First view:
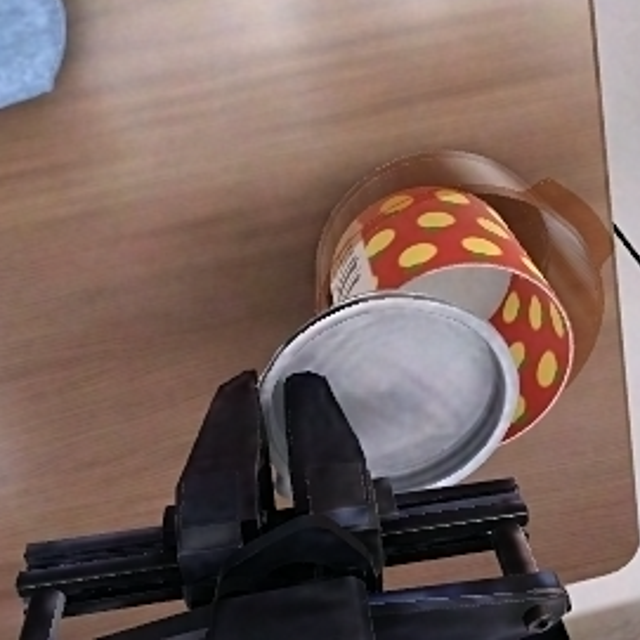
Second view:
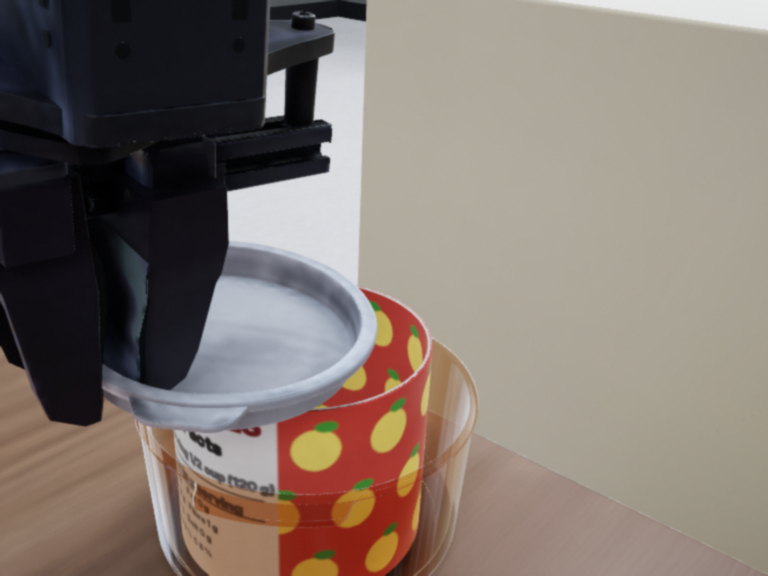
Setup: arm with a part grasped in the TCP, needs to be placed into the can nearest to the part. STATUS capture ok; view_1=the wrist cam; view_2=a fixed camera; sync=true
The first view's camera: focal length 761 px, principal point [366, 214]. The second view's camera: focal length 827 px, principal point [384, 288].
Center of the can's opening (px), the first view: [461, 365]
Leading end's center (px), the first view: [383, 385]
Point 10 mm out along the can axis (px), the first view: [471, 388]
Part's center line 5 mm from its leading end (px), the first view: [386, 398]
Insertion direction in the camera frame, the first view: [-0.12, -0.39, 0.91]
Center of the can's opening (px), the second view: [301, 336]
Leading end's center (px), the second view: [219, 345]
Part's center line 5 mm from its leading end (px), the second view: [220, 325]
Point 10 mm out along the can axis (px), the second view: [301, 298]
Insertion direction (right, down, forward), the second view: [-0.04, 0.90, 0.44]
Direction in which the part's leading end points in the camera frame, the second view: [-0.12, 0.87, 0.48]
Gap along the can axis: 5.2 mm
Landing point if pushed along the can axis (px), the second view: [220, 365]
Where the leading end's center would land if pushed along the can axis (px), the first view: [380, 373]
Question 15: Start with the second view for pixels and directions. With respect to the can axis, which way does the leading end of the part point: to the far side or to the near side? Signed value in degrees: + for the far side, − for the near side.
3
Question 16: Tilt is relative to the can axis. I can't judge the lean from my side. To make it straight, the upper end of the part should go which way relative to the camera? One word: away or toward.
away
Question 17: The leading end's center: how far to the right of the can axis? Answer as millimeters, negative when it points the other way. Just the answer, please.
-18.4
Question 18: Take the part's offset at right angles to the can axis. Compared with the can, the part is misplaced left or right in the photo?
Left
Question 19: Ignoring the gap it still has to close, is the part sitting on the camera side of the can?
Yes
